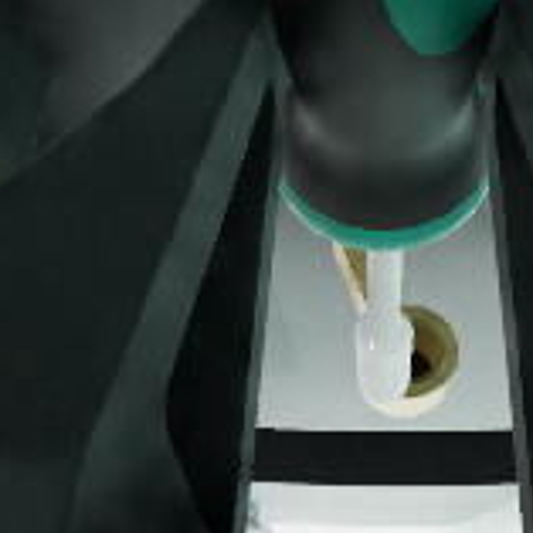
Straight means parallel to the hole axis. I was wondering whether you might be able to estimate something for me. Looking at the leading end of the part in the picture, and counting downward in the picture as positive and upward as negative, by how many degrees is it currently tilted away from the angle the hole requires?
+7°
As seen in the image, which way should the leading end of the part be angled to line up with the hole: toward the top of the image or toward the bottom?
top
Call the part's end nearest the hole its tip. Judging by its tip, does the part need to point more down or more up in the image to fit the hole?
up
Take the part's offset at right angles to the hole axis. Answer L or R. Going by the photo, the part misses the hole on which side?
L
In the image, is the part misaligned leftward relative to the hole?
Yes
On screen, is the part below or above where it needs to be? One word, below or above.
below
